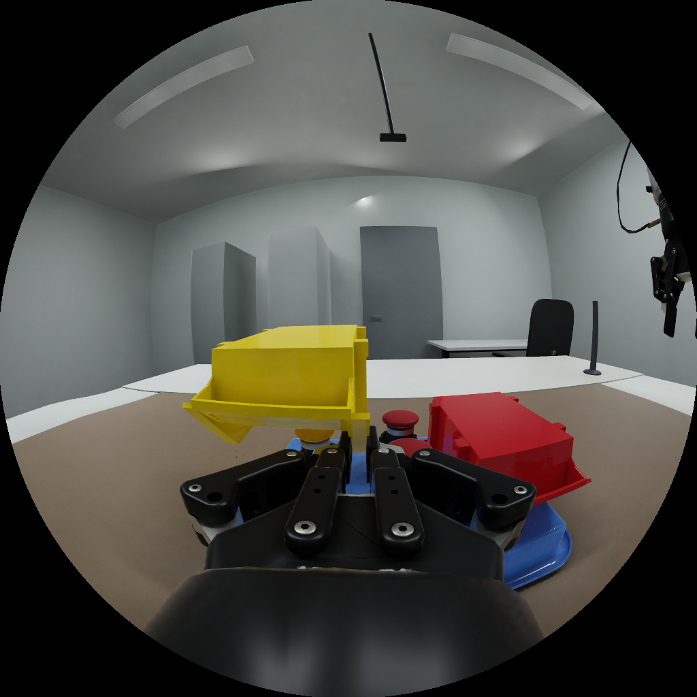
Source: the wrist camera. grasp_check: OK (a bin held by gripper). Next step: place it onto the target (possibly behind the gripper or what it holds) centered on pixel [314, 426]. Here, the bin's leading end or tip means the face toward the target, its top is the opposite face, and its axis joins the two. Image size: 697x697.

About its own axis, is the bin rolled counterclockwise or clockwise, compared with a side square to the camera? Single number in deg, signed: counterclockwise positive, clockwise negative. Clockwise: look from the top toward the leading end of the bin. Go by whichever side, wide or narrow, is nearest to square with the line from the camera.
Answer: -14
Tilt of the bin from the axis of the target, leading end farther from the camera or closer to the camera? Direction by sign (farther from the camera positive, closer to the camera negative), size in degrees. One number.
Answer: 4
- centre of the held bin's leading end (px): (310, 410)
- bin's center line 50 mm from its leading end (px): (306, 360)
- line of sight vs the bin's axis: 65 degrees
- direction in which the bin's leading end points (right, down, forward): [0.02, 0.98, 0.19]
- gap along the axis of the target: 14.9 mm
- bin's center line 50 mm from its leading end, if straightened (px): (306, 360)
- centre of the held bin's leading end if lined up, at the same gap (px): (313, 412)
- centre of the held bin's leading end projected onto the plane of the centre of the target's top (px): (311, 424)
